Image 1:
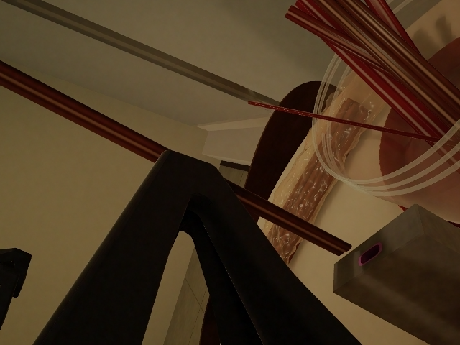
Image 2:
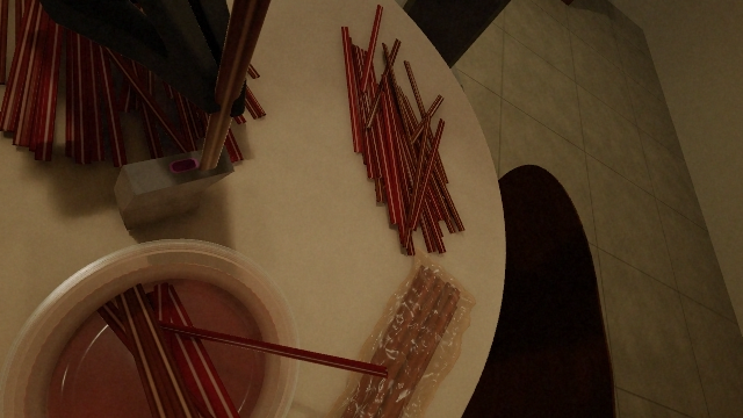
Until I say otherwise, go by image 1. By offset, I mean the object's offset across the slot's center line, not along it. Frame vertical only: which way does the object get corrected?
Toward the top

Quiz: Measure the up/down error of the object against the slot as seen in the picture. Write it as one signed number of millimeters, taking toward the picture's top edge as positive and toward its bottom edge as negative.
-3 mm

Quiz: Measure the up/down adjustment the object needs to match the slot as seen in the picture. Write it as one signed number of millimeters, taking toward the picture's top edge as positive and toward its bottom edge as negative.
+3 mm

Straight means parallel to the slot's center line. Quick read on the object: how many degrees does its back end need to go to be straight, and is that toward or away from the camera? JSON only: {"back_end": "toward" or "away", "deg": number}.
{"back_end": "away", "deg": 11}

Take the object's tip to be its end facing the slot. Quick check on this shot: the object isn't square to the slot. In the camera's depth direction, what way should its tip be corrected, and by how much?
Toward the camera, 11°

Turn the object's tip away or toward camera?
toward

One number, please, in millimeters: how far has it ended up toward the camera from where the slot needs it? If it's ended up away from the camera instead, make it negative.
-7 mm

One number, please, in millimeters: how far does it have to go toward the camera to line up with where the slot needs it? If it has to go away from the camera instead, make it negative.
+7 mm
